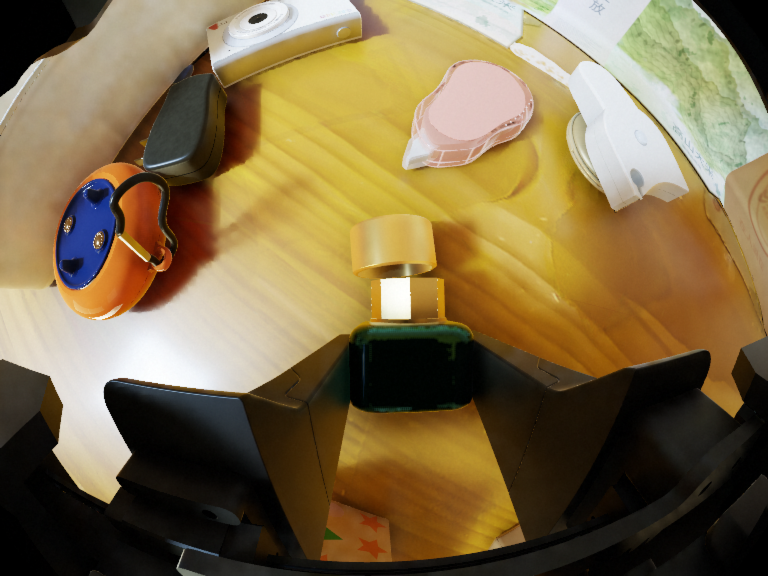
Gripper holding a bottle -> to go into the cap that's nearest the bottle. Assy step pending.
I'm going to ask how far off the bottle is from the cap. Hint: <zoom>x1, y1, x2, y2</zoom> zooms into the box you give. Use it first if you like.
<zoom>290, 210, 510, 430</zoom>
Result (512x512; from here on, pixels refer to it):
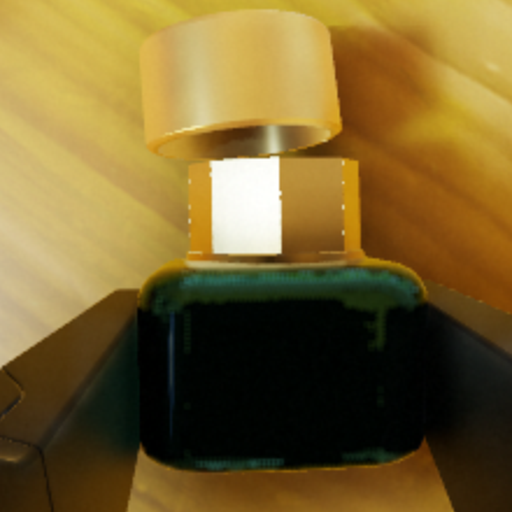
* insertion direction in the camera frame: [-0.09, -0.99, 0.12]
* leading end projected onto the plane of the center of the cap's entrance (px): (271, 136)
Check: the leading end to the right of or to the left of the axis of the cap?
right
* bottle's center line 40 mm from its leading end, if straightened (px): (298, 425)
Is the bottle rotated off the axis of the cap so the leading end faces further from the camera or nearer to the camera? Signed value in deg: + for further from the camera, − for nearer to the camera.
-3
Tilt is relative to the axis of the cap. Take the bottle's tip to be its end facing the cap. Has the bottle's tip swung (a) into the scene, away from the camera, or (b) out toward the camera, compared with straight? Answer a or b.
b
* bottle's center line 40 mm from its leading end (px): (275, 423)
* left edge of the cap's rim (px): (158, 152)
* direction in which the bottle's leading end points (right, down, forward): [-0.01, -1.00, 0.06]
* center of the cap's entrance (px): (244, 143)
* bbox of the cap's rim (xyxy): [158, 124, 329, 158]
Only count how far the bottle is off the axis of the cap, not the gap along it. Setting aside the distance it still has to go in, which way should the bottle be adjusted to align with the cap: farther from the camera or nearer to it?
Farther
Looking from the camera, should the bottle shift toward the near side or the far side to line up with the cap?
Far side
